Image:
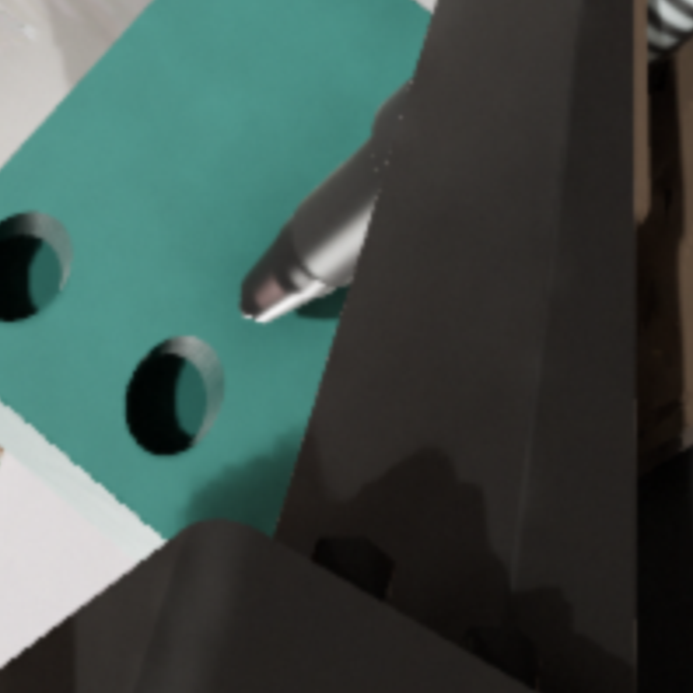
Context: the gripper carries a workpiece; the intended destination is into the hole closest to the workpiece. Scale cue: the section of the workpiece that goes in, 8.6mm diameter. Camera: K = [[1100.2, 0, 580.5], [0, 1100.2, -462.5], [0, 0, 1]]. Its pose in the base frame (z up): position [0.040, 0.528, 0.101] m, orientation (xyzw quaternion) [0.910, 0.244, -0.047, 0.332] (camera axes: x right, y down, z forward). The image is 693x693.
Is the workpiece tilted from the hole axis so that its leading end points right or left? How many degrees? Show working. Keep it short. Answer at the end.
Leading end at (244, 309)
20 mm back along its center line: (341, 227)
If it were straight, that would be at (282, 270)
The difference has a component of 55.1 px right
At about 8.38 px/mm, that's 55.1 / 8.38 = 6.6 mm
Its rear end leans asin(6.6 / 20) = 19° that way, so its leading end points left
Answer: 19 degrees left

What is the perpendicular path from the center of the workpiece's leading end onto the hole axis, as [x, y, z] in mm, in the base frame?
[-2.0, 0.0, 7.6]

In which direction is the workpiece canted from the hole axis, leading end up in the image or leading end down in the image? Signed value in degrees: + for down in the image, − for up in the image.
16

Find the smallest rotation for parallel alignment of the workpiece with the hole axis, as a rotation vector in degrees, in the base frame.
[21, 0, 14]

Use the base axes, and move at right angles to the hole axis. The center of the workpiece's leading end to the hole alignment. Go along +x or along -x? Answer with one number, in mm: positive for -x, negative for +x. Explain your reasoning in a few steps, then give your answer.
Move right ≈ -4.0 mm, along [0.96, 0.00, -0.27]
Move down in the image ≈ 6.7 mm, along [0.27, 0.00, 0.96]
x: -4.0 × 0.96 + 6.7 × 0.27 = -2.0 mm
Answer: 2.0

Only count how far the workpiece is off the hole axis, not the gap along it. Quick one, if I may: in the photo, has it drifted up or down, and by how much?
Up, 6.7 mm

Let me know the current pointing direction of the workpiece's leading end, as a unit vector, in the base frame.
[-0.24, -0.90, 0.35]

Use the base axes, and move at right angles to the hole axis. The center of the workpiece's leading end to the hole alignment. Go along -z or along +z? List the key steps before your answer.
Move right ≈ -4.0 mm, along [0.96, 0.00, -0.27]
Move down in the image ≈ 6.7 mm, along [0.27, 0.00, 0.96]
z: -4.0 × -0.27 + 6.7 × 0.96 = 7.5 mm
Answer: +z

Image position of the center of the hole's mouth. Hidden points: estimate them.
(175, 394)

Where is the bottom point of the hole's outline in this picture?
(162, 455)

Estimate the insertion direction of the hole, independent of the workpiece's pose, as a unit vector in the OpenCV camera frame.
[-0.41, 0.66, 0.63]

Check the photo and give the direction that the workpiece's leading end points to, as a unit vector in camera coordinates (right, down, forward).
[-0.67, 0.69, 0.28]

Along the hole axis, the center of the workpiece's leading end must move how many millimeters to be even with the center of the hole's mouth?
Can't tell exactly when looking along the axis: roughly 0 to 19 mm. A side view would settle it.

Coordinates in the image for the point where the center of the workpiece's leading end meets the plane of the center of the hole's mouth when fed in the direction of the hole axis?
(219, 333)
